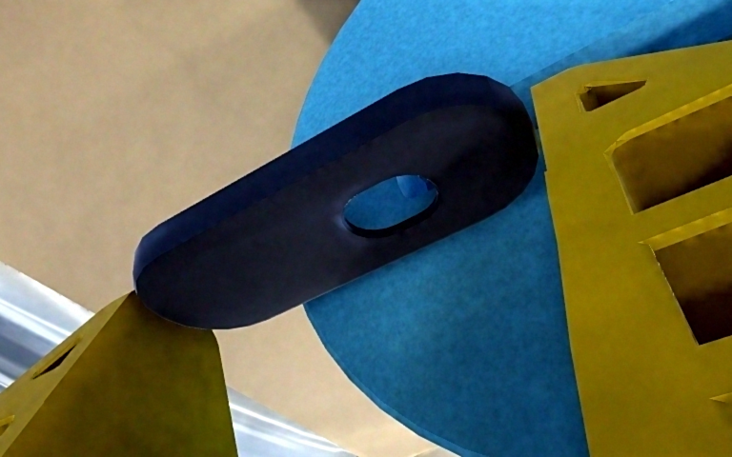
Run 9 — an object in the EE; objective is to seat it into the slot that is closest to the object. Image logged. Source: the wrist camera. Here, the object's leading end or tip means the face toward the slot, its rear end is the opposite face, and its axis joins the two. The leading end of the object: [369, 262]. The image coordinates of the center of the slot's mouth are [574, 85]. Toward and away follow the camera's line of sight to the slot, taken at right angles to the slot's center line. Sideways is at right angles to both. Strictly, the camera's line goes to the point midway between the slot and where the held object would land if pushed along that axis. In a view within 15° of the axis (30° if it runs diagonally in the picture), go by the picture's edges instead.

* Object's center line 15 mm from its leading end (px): [298, 202]
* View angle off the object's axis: 41.7°
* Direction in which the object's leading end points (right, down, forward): [0.51, 0.47, 0.72]
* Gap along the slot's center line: 10 mm
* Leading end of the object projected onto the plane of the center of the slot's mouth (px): [407, 287]

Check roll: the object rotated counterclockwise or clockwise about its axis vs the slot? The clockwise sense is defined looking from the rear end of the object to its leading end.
Counterclockwise

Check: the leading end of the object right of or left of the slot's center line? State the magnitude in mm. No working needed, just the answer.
Left, 34 mm

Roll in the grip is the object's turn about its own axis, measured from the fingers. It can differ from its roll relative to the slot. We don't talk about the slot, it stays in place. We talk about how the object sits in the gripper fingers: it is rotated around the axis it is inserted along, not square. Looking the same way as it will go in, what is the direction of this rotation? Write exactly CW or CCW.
CCW

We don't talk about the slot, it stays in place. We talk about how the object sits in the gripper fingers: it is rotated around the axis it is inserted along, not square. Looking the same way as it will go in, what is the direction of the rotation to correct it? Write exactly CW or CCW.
CW

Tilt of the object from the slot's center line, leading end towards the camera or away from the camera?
Towards

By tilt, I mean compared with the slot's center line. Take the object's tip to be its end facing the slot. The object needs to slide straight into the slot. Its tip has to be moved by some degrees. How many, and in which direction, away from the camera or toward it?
3.8 degrees, away from the camera.

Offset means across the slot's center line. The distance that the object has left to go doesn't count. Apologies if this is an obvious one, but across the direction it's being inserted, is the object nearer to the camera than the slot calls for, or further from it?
nearer

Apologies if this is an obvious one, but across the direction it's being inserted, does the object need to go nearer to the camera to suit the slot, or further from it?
further

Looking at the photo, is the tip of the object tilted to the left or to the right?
To the left.
